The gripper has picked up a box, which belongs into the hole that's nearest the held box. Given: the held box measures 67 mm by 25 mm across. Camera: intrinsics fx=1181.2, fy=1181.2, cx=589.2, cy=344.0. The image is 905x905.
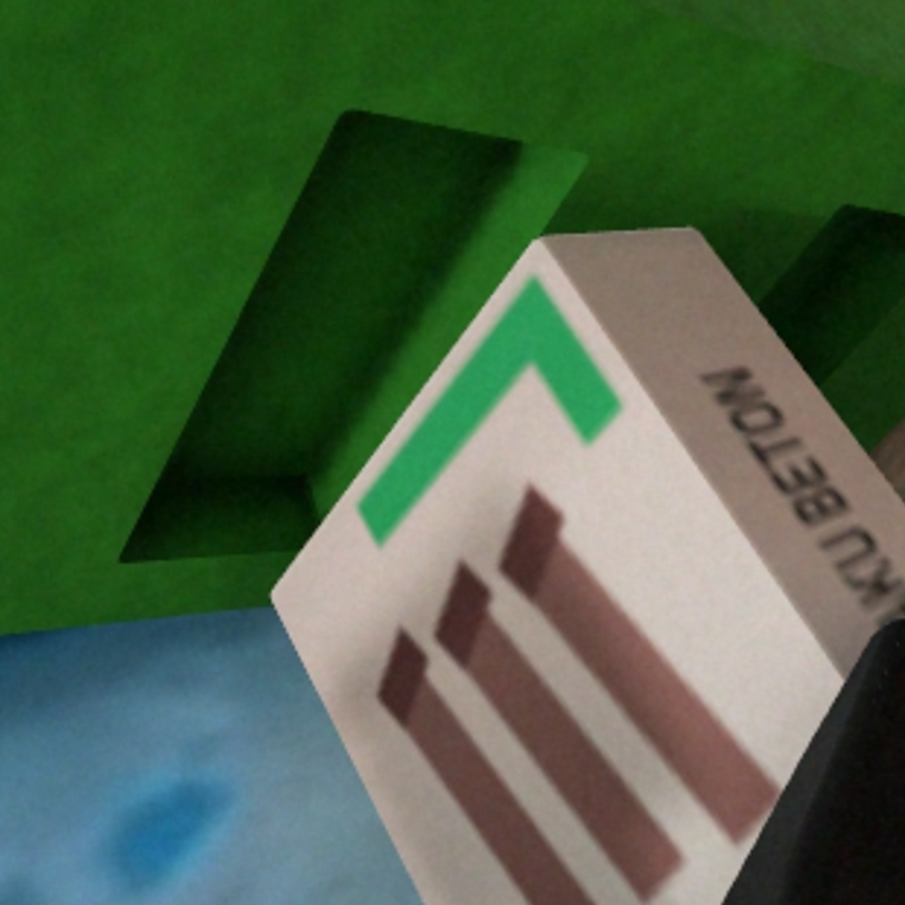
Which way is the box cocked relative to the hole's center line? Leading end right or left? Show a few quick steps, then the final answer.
Leading end at (465, 421)
50 mm back along its center line: (704, 812)
If it were straight, that would be at (652, 832)
The difference has a component of 61.2 px right
At about 10.22 px/mm, that's 61.2 / 10.22 = 6.0 mm
Its tail end leans asin(6.0 / 50) = 7° that way, so its leading end points left
Answer: left

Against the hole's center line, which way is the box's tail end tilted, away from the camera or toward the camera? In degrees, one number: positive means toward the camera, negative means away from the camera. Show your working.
If it were straight, the box would be seen about 59° from end-on
It's seen about 69° from end-on
Its tail end leans 69 - 59 = 10° away from the camera, so its leading end points toward the camera
Answer: -10

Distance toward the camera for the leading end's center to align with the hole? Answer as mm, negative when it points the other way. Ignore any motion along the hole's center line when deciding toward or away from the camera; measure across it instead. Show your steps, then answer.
Leading end at (465, 421), hole at (336, 375)
Gap along the axis ≈ 7.0 mm
Pushed straight in, it lands at (444, 376)
Its miss has a component of 42.8 px away from the camera
Scale that way ≈ 4.92 px/mm
Offset = 42.8 / 4.92 = 8.7 mm
Answer: 8.7

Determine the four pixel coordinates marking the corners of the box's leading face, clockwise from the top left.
(535, 230), (696, 222), (419, 547), (265, 594)

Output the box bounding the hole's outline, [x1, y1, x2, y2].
[115, 107, 593, 564]

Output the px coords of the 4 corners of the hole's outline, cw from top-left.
(343, 107), (593, 155), (331, 547), (115, 564)

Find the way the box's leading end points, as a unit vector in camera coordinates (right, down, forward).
[-0.52, -0.77, 0.36]
